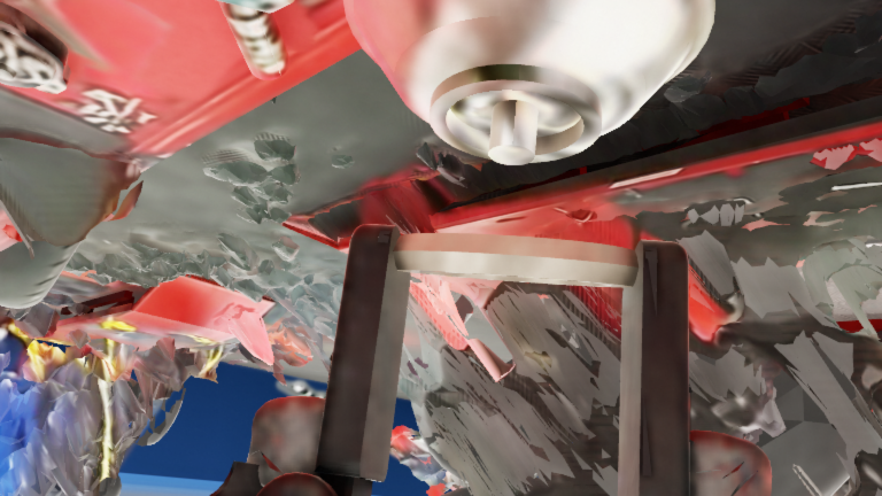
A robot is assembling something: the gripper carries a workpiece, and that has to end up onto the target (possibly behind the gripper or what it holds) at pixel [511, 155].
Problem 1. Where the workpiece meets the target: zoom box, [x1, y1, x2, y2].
[320, 10, 720, 410]
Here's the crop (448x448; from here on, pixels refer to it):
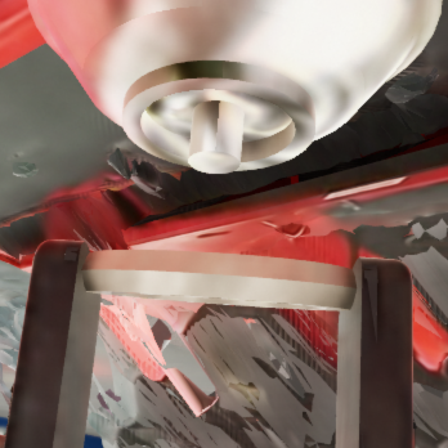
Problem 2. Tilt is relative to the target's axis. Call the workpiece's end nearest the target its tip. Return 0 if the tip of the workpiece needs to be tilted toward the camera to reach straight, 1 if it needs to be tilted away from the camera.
1
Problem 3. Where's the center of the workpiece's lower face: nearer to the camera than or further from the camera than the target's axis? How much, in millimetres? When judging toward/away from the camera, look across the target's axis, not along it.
0.5 mm nearer
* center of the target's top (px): (214, 162)
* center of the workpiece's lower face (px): (218, 263)
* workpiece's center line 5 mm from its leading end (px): (216, 297)
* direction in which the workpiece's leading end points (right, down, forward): [0.07, -1.00, 0.06]
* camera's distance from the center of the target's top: 12.6 cm
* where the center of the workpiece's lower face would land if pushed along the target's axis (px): (227, 162)
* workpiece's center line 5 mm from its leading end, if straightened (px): (216, 296)
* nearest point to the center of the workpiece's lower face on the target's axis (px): (205, 263)
